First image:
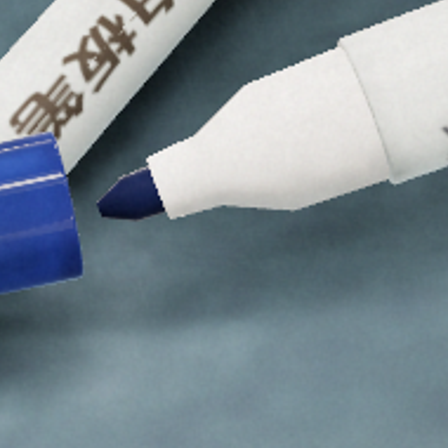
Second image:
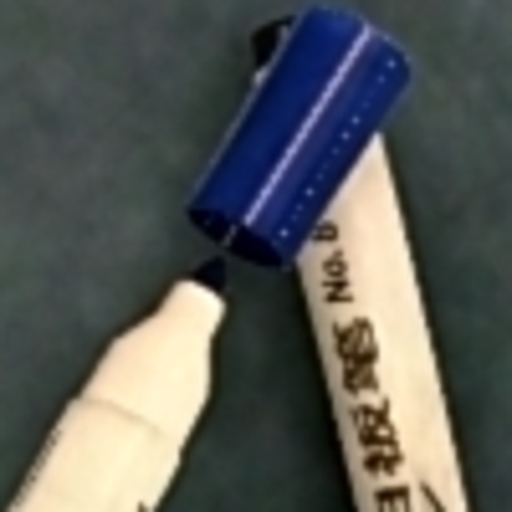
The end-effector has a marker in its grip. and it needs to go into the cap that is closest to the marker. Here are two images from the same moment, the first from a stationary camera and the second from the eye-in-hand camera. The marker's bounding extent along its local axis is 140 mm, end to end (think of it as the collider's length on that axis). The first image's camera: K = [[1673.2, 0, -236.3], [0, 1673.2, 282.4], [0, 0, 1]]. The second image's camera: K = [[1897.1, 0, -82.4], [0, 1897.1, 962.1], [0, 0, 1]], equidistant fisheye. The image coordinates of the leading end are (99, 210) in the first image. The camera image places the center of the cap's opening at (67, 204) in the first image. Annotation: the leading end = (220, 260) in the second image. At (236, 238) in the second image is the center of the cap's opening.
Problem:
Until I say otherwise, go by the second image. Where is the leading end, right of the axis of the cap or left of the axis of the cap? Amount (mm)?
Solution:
0.3 mm left

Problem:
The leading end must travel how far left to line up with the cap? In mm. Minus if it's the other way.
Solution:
-0.3

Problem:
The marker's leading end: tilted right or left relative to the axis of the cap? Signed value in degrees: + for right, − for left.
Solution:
-2

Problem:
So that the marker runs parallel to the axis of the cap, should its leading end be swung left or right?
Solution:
Right

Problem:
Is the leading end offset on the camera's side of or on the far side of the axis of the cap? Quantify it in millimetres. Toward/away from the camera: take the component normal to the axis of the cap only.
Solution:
1.8 mm to the far side

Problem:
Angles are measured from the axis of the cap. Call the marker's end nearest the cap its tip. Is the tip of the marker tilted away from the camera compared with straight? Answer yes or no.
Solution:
yes

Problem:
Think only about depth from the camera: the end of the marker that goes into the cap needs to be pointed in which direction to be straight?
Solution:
Toward the camera

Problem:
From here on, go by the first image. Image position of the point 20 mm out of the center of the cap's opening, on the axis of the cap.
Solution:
(274, 160)

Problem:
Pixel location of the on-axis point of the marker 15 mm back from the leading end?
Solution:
(249, 155)

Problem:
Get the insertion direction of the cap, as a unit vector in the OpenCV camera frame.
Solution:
[-0.97, 0.21, 0.12]

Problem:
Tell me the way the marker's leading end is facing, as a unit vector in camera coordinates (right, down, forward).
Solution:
[-0.90, 0.34, 0.27]

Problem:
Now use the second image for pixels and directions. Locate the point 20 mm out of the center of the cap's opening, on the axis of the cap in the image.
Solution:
(153, 373)

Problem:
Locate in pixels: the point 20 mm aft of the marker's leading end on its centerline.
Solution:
(147, 390)

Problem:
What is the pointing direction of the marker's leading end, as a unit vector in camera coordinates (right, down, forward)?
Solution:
[0.48, -0.88, 0.06]

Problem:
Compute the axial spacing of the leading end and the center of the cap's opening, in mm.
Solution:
3.0

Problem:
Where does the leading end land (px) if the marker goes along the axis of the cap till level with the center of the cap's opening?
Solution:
(232, 240)

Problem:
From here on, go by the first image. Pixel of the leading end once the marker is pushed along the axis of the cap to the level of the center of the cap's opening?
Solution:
(69, 216)

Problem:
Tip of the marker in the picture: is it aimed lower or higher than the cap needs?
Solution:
lower

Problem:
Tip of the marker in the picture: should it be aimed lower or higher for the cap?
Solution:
higher
